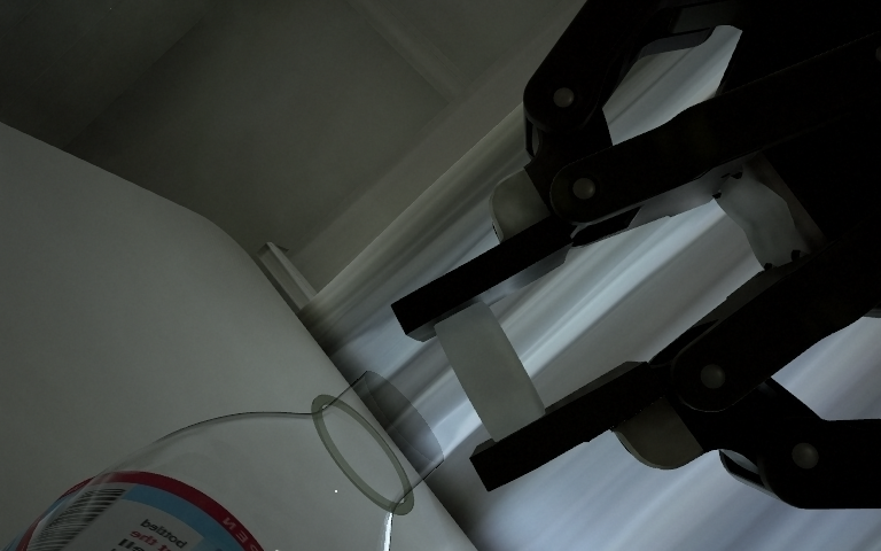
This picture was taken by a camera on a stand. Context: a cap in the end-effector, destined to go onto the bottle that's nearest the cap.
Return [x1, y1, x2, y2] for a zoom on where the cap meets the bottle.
[260, 240, 550, 530]
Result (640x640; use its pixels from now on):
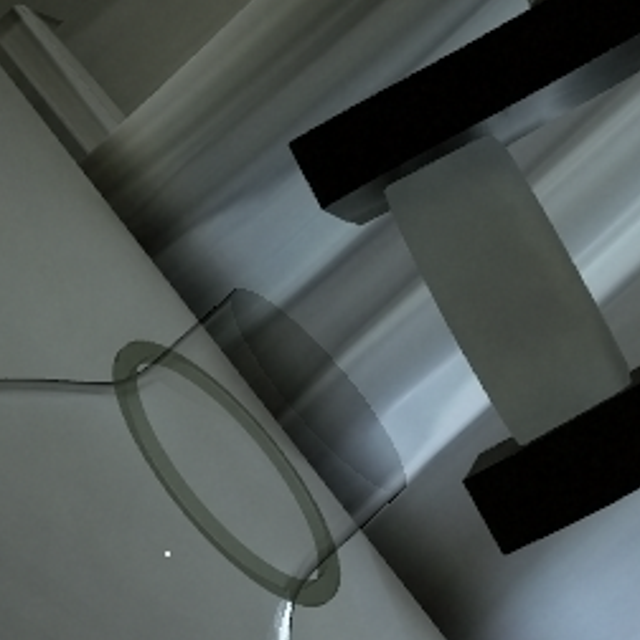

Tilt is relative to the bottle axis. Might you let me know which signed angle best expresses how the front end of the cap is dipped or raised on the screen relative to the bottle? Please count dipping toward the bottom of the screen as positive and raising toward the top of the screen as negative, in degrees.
-13°

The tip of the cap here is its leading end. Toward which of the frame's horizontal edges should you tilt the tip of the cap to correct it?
Toward the bottom edge

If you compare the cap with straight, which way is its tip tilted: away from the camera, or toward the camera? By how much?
Toward the camera, 3 degrees

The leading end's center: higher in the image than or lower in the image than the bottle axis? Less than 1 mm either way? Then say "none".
Lower

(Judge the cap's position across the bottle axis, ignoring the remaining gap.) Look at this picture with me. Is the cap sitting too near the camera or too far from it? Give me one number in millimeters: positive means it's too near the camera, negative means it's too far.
-10.5 mm

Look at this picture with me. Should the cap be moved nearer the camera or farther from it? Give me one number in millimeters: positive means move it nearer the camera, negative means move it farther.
+10.5 mm
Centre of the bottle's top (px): (319, 386)
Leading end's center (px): (454, 314)
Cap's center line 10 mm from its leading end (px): (547, 263)
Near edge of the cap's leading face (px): (447, 326)
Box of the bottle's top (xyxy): [230, 287, 405, 491]
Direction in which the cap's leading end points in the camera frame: [-0.88, 0.48, 0.02]
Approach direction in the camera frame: [-0.74, 0.67, 0.03]
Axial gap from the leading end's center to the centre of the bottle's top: 11.7 mm
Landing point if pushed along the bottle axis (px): (362, 396)
